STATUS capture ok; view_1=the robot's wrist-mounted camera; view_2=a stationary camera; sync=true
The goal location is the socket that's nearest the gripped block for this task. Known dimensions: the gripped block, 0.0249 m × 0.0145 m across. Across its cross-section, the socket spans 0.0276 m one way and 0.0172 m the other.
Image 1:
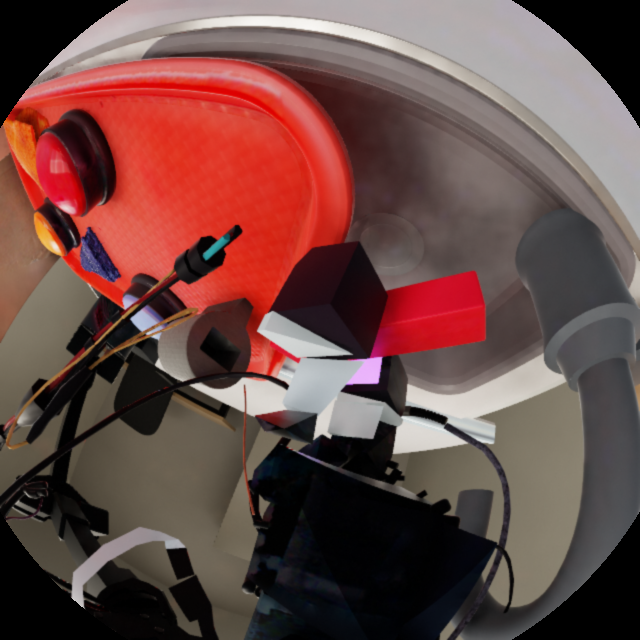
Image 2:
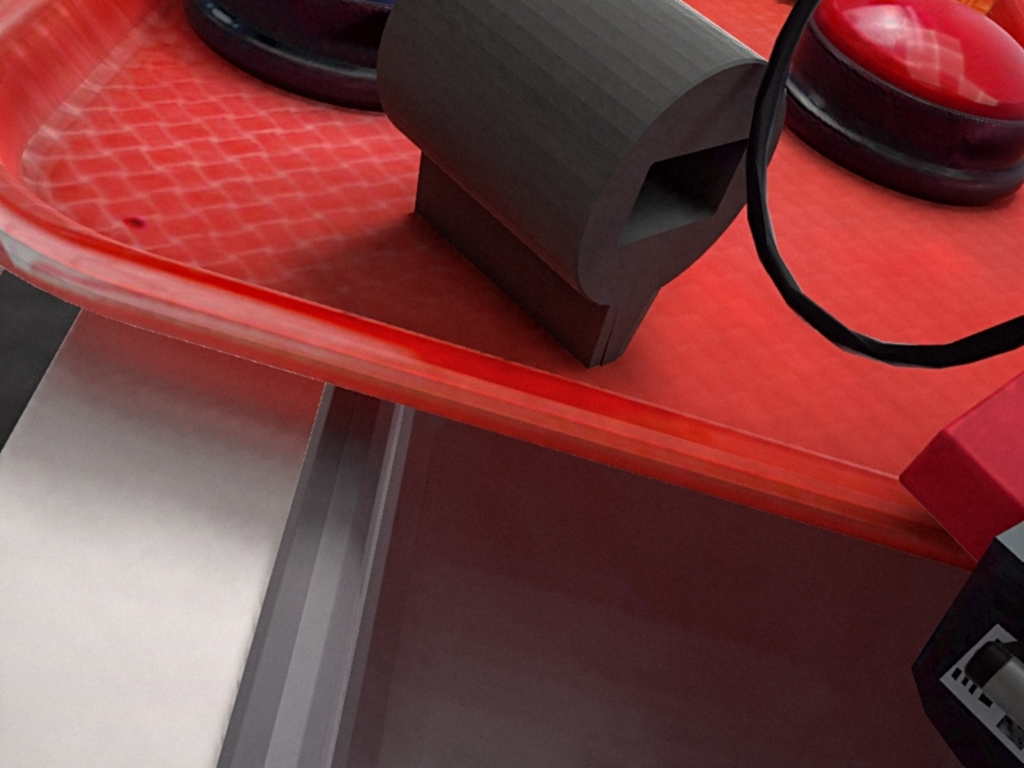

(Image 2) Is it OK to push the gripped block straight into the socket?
Not yet. Tilt the gripped block's rear end 6 deg toward the top of the picture and 4 deg nearer to the camera, pivoting on its leading end. Roll it 11 deg clockwise, as seen from its rear end. Move the gripped block 3.0 mm nearer to the camera. Then guide it straight in.
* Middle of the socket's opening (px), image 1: (221, 349)
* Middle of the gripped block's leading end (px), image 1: (289, 343)
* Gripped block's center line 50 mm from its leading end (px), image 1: (393, 324)
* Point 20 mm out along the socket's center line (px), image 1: (239, 349)
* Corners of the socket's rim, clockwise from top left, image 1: (212, 325), (241, 351), (230, 372), (199, 348)
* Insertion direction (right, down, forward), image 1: [-0.81, 0.08, 0.58]
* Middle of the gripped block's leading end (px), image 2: (964, 420)
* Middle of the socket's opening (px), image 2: (685, 191)
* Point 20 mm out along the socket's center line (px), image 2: (769, 258)
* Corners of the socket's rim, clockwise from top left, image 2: (651, 162), (751, 136), (714, 215), (616, 247)
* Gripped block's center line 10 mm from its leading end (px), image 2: (1013, 468)
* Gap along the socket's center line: 60.3 mm
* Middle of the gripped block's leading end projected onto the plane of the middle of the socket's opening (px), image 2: (688, 199)
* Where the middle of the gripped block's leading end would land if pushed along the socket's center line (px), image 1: (220, 345)
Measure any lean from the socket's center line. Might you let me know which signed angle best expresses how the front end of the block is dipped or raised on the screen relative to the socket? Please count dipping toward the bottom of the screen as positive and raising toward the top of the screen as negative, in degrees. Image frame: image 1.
+6°
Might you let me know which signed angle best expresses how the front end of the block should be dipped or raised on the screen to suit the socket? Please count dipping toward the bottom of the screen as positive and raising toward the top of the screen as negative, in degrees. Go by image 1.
-6°
